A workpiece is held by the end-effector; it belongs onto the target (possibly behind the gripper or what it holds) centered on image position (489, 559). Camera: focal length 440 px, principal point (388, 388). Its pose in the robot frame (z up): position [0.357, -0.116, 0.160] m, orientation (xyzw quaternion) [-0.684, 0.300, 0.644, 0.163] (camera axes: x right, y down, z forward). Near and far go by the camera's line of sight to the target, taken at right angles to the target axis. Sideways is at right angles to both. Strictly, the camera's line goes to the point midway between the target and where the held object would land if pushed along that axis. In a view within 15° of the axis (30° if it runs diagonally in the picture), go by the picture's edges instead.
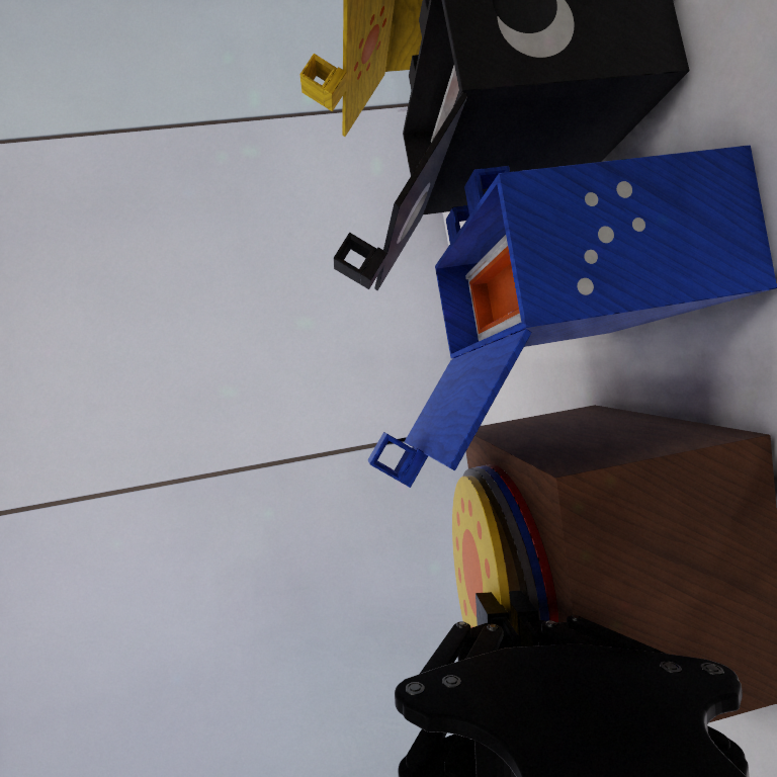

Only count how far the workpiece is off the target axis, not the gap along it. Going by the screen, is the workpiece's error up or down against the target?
The error is down on the screen.

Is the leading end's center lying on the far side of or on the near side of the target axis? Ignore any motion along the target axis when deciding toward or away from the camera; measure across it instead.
Near side

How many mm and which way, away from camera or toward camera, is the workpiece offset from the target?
5.0 mm toward the camera.

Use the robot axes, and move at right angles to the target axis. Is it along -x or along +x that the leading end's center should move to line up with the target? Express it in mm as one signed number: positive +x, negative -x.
-3.8

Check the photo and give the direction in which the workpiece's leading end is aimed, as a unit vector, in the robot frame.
[-0.03, -0.13, -0.99]

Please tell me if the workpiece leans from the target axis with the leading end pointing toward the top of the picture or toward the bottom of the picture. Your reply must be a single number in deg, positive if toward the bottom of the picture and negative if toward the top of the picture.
8

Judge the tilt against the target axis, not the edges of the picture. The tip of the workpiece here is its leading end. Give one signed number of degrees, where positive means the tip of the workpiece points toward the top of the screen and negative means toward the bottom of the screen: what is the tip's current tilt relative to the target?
-8

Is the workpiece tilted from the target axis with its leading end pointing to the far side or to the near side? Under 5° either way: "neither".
neither

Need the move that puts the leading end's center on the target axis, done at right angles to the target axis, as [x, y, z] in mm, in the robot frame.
[-3.8, 5.4, 0.0]

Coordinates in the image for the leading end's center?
(479, 571)

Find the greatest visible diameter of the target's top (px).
204 px

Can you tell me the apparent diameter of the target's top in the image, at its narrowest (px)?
48 px

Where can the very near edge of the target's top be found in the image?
(517, 552)

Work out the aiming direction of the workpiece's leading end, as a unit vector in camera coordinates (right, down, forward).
[1.00, -0.04, 0.06]

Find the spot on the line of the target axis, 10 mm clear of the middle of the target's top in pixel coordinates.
(470, 563)

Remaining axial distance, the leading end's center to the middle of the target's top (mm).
7.5 mm

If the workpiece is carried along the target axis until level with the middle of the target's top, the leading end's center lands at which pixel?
(494, 568)

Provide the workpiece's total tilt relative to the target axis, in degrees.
8°
